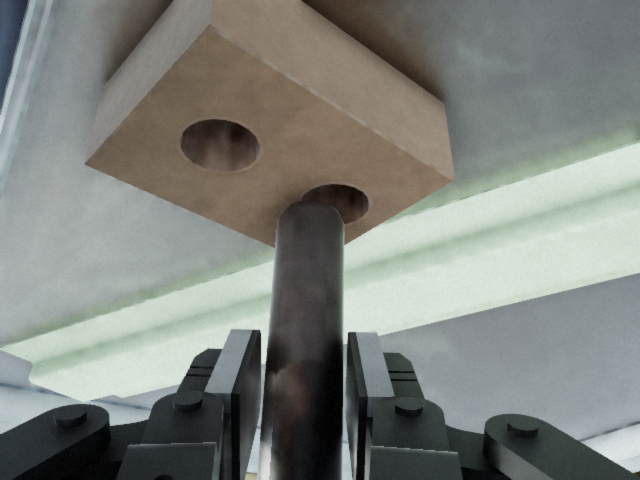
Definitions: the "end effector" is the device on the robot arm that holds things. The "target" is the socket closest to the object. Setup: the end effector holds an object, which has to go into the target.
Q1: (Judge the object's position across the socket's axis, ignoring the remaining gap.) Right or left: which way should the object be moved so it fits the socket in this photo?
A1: right
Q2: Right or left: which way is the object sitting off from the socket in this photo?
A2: left
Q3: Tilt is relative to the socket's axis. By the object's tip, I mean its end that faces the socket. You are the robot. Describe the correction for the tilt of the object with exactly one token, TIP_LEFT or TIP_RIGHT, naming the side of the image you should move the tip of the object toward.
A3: TIP_LEFT
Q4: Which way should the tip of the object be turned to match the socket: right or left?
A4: Left
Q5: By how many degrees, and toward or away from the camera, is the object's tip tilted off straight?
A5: 5 degrees, toward the camera.
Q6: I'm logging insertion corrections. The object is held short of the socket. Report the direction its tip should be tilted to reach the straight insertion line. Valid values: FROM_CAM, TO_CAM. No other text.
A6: FROM_CAM
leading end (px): x=310, y=214
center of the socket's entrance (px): x=334, y=205
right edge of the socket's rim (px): x=369, y=205
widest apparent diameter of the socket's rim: 70 px
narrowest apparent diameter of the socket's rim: 41 px
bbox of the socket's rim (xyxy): [299, 184, 369, 225]
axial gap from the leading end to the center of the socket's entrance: 3.4 mm
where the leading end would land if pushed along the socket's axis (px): x=311, y=204
